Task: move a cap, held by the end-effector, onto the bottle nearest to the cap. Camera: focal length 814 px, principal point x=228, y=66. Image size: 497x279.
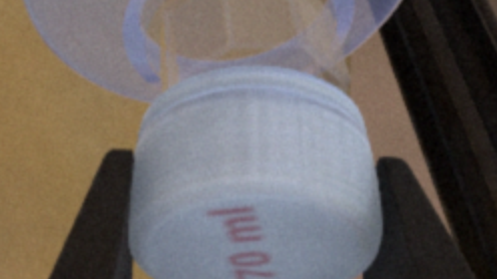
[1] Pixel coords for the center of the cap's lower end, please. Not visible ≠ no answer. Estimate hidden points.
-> x=252, y=136
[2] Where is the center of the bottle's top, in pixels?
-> x=256, y=106
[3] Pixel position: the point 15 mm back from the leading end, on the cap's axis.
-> x=253, y=230
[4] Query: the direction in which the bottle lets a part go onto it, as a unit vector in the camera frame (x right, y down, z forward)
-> [-0.12, -0.72, 0.69]
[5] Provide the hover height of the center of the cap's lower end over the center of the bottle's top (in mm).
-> 4 mm
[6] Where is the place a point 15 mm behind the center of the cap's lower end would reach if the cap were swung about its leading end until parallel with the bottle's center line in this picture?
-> x=268, y=226
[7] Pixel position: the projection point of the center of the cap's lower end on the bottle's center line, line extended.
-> x=260, y=125
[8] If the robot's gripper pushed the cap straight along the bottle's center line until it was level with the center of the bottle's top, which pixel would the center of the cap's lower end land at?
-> x=248, y=117
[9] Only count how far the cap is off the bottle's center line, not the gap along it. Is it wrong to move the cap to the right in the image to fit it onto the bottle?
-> No
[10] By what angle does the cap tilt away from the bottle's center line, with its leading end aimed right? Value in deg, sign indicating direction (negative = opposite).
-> 7
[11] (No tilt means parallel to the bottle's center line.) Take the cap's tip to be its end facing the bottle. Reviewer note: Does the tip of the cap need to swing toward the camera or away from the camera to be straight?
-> The tip needs to swing 2° away from the camera.
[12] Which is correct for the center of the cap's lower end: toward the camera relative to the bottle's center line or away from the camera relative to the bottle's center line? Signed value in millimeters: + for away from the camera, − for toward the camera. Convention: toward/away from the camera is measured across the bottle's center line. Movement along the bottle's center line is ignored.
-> 2
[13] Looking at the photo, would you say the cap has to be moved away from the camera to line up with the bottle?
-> No
